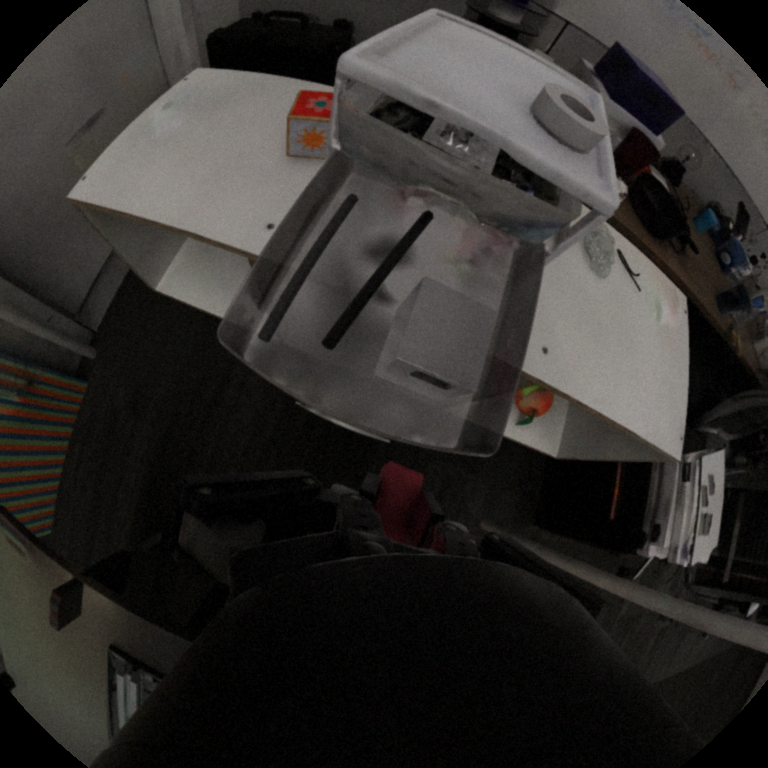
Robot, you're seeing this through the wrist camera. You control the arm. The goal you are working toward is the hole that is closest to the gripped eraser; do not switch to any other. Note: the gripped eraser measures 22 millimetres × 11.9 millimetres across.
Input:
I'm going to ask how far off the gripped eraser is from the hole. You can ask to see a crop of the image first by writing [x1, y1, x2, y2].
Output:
[270, 300, 530, 560]
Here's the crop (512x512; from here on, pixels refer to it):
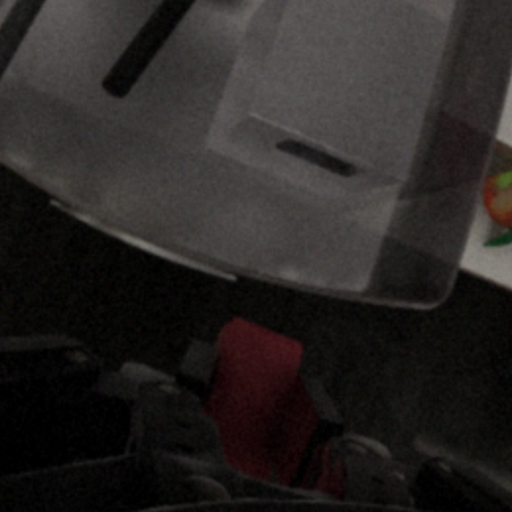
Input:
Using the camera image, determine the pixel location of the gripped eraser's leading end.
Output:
[263, 334]
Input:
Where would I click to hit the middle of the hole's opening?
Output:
[320, 159]
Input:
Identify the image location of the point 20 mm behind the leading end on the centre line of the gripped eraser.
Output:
[244, 400]
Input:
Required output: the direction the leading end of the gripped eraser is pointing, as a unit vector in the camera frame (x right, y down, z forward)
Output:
[0.28, -0.74, 0.62]
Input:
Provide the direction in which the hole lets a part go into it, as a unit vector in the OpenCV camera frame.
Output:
[0.33, -0.92, 0.21]
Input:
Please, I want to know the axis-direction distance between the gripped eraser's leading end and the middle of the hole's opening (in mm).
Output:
50.3 mm
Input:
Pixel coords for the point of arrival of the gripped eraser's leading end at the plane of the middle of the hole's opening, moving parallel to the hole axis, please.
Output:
[319, 166]
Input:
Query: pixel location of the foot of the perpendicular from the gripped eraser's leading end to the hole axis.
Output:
[262, 334]
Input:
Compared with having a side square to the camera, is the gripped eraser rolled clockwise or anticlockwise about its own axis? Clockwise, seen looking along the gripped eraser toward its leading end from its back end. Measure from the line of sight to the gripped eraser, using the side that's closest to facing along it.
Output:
Clockwise
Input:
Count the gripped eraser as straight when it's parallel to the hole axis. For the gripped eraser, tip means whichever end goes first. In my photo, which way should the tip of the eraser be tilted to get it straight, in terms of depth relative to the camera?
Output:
Toward the camera
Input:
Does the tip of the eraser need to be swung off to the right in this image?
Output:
Yes.
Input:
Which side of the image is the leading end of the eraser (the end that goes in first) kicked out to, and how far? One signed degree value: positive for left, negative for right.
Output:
3°
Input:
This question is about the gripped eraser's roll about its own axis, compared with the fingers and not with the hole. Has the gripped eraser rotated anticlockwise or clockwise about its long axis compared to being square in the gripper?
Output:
Clockwise
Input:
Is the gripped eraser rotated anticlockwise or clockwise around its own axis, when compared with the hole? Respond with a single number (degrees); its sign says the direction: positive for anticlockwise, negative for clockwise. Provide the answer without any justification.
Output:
+2
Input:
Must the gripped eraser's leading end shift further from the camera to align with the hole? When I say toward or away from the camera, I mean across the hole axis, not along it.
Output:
No
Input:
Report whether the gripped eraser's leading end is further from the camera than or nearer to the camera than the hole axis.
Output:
Further
